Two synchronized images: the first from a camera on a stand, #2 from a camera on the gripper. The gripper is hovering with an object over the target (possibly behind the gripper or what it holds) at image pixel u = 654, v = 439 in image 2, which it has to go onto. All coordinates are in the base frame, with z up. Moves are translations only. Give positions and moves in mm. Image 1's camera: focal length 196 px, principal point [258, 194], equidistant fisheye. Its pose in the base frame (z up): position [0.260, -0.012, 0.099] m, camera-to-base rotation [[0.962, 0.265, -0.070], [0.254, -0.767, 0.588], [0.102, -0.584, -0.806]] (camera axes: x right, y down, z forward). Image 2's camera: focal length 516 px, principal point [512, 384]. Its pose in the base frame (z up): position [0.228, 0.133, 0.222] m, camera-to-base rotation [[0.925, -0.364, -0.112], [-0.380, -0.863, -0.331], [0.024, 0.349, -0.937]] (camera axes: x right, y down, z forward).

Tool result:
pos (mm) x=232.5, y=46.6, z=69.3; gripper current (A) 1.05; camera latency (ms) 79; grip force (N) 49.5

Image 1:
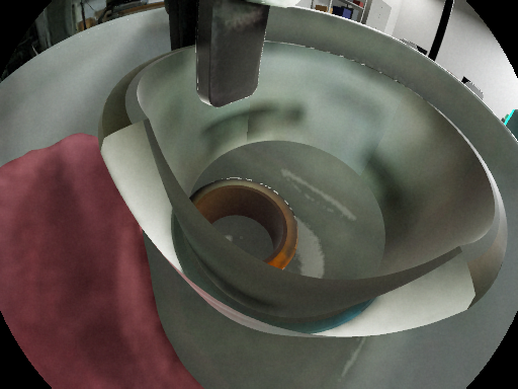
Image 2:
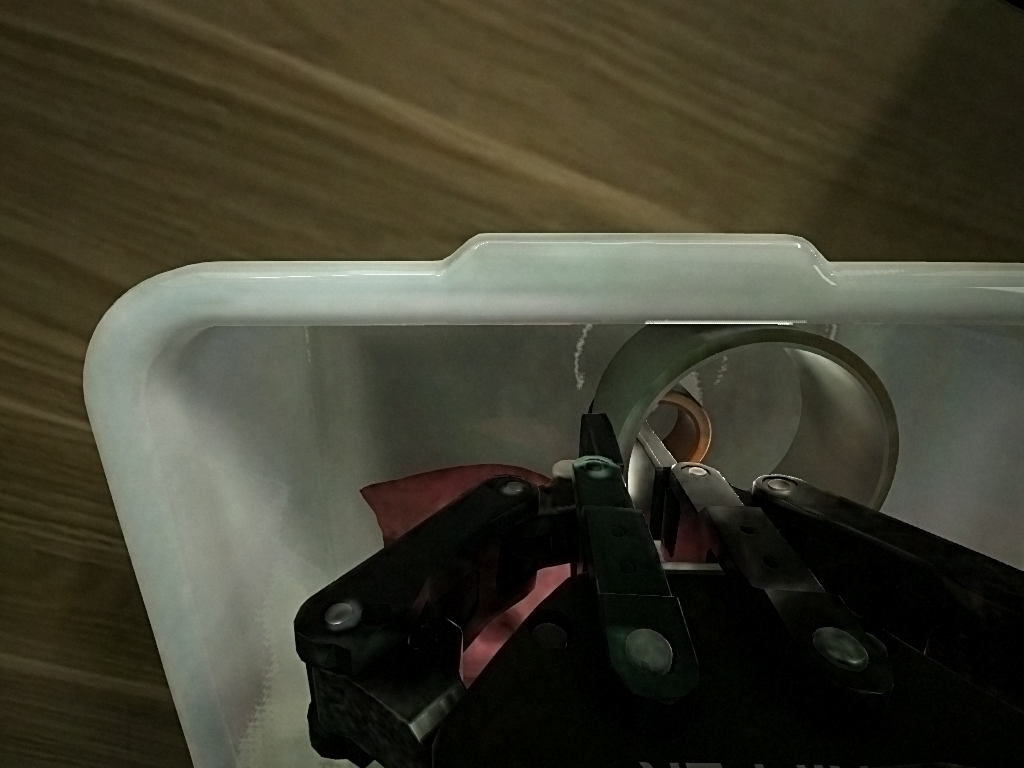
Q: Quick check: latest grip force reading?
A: 49.5 N

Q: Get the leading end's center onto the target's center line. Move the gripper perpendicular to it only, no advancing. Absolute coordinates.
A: x=214.1, y=38.7, z=69.3
